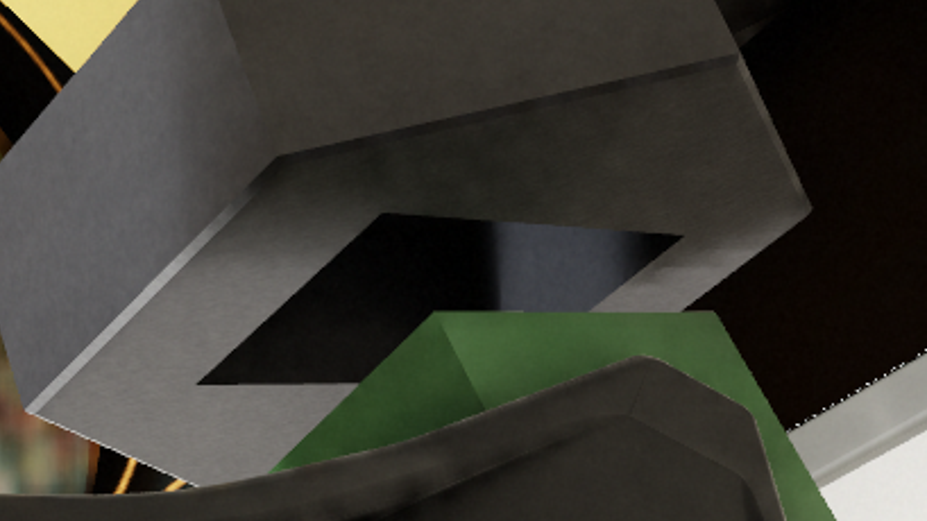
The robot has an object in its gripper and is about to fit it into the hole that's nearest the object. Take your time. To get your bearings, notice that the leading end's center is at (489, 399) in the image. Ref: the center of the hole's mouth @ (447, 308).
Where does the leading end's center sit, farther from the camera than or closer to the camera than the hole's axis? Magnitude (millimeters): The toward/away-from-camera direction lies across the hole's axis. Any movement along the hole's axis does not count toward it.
13.0 mm closer
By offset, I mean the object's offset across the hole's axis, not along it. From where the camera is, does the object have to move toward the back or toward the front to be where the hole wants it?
back
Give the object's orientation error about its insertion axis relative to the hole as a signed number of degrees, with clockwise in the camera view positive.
2°
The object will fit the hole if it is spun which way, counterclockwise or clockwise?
counterclockwise
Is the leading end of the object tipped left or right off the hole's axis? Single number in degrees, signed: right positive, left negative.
-5
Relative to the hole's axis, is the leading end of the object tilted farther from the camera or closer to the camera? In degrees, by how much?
1° farther
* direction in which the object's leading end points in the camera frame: [-0.43, -0.81, 0.39]
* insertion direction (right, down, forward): [-0.35, -0.86, 0.38]
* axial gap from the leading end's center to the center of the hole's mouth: 14.6 mm
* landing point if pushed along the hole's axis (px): (431, 254)
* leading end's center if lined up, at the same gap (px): (502, 445)
